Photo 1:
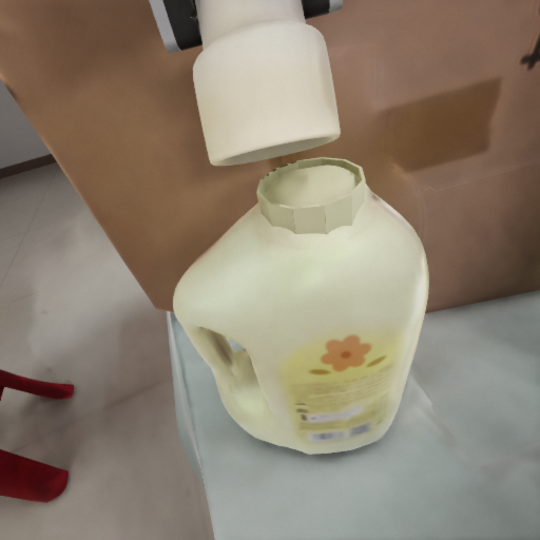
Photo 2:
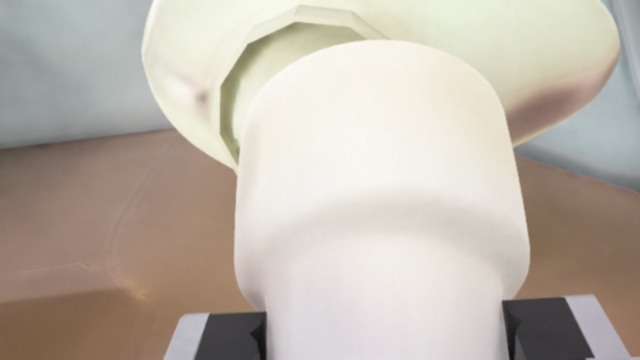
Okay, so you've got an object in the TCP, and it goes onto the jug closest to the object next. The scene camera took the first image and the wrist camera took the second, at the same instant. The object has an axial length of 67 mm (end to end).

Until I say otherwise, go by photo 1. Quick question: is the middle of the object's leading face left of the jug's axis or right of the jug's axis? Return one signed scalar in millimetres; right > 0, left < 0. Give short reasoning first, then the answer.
Leading end at (274,153), jug at (309,179)
Gap along the axis ≈ 15.6 mm
Pushed straight on, it lands at (280,185)
Its miss has a component of 29.3 px left
Scale that way ≈ 2.1 px/mm
Offset = 29.3 / 2.1 = 14.0 mm
Answer: -14.0

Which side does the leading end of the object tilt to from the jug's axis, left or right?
right

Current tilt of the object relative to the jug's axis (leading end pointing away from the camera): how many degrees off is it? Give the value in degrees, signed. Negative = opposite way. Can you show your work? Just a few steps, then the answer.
If it were straight, the object would be seen about 70° from end-on
It's seen about 95° from end-on
Its back end leans 95 - 70 = 25° away from the camera, so its leading end points toward the camera
Answer: -25
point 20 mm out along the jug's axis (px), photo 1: (304,136)
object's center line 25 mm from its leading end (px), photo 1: (263,90)
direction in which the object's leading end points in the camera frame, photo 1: [0.20, 0.94, 0.29]
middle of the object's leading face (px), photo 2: (372,141)
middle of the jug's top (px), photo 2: (314,120)
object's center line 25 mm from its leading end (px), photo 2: (377,232)
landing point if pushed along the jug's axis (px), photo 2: (371,118)
